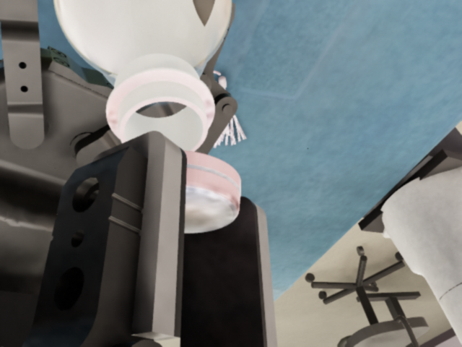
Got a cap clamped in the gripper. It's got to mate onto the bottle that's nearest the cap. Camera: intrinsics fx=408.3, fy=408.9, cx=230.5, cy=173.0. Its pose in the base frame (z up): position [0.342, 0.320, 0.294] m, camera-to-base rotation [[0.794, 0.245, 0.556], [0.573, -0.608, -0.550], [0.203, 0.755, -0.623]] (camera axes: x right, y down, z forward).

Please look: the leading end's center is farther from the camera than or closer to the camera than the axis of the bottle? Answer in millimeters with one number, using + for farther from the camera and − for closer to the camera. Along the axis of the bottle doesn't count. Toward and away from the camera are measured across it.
-3.8
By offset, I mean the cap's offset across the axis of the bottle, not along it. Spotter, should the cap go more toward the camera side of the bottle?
No
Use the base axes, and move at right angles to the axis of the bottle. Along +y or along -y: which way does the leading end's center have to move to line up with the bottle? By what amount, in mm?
-y, 4.6 mm
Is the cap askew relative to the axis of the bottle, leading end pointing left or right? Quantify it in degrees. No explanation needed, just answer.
Right, 12°
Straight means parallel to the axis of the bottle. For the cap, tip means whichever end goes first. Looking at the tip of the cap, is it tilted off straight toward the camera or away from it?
Toward
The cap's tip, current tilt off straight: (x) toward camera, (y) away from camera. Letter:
x
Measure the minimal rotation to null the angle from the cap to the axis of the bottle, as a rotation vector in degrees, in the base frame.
[-16, 4, 0]
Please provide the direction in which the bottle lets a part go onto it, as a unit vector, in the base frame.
[0.00, 0.00, -1.00]
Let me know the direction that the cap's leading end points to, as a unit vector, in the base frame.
[0.07, 0.27, -0.96]
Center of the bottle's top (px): [164, 132]
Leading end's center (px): [182, 181]
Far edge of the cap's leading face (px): [187, 205]
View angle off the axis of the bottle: 44°
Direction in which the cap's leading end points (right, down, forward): [0.02, -0.87, 0.49]
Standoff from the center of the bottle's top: 21.3 mm
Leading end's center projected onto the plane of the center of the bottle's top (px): [172, 121]
